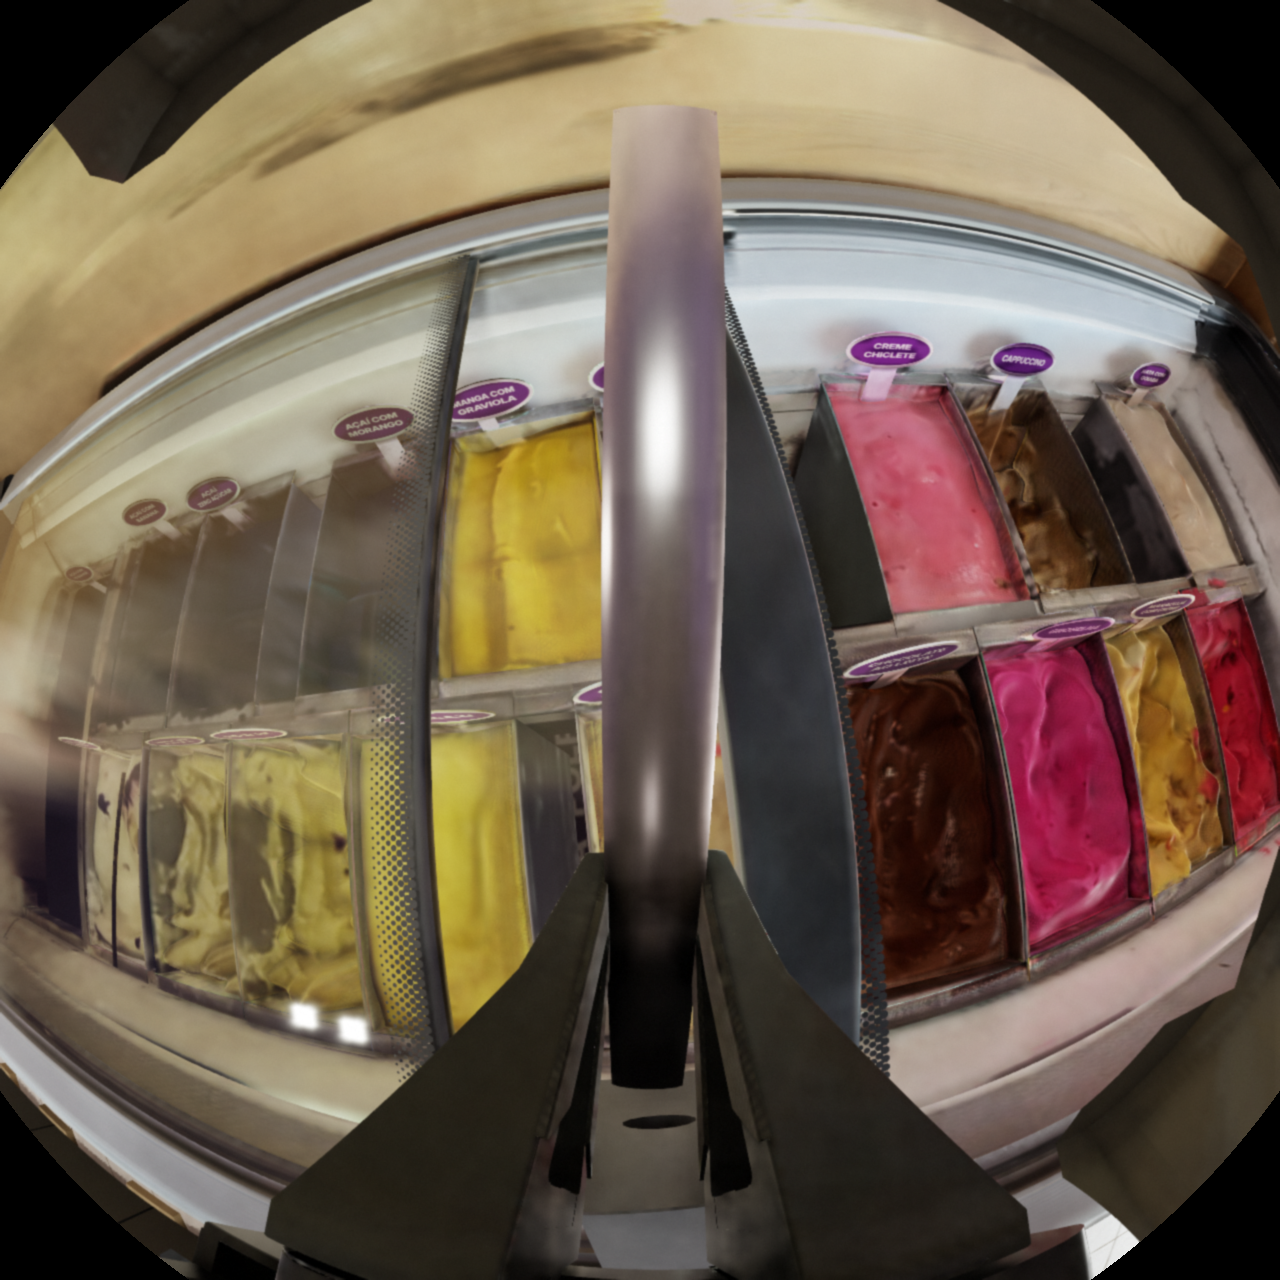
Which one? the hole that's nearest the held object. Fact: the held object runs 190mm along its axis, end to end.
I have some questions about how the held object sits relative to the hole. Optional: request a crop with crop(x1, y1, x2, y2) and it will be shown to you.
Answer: crop(460, 850, 830, 1220)
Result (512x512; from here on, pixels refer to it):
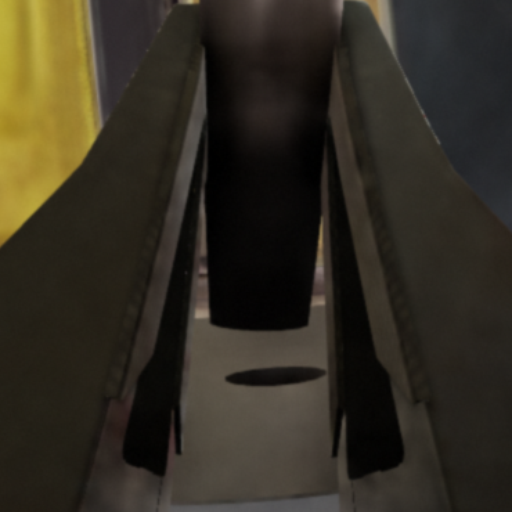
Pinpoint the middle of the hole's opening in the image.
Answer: (275, 376)
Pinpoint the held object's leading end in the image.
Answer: (258, 324)
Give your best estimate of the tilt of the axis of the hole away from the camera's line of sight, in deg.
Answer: 44°
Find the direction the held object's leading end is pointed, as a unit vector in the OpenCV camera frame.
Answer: [-0.01, 0.98, 0.21]
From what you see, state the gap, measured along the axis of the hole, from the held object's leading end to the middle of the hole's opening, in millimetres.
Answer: 20.1 mm
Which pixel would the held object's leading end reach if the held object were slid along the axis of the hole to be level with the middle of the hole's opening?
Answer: (274, 395)
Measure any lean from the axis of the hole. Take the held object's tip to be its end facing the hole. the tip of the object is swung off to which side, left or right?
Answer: left
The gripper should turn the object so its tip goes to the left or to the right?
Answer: So the tip goes to the right.
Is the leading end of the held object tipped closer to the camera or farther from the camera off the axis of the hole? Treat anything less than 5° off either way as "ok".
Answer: Farther
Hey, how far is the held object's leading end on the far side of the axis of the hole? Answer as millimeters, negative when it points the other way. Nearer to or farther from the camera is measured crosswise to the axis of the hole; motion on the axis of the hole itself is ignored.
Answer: -5.4
